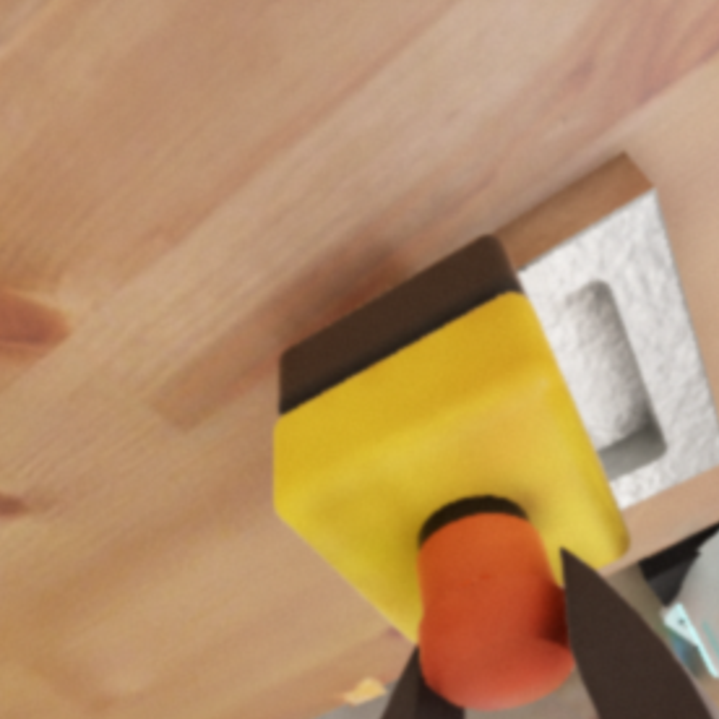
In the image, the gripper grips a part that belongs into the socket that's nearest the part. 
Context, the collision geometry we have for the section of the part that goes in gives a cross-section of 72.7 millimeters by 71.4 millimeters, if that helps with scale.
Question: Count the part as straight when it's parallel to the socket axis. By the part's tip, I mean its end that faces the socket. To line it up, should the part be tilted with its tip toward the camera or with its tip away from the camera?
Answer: Tilt it 5° with its tip away from the camera.
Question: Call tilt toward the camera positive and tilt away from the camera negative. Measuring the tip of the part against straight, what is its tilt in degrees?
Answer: +5°
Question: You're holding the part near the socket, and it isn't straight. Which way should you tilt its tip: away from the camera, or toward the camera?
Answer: away
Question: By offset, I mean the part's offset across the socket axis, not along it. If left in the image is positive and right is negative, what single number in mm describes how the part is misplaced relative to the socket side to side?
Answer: +27.8 mm
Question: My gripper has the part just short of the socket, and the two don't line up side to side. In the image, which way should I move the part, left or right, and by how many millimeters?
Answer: Right, 27.8 mm
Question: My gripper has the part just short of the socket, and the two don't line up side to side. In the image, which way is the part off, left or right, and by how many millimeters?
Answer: Left, 27.8 mm
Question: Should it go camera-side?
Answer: No.
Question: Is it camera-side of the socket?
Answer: Yes.
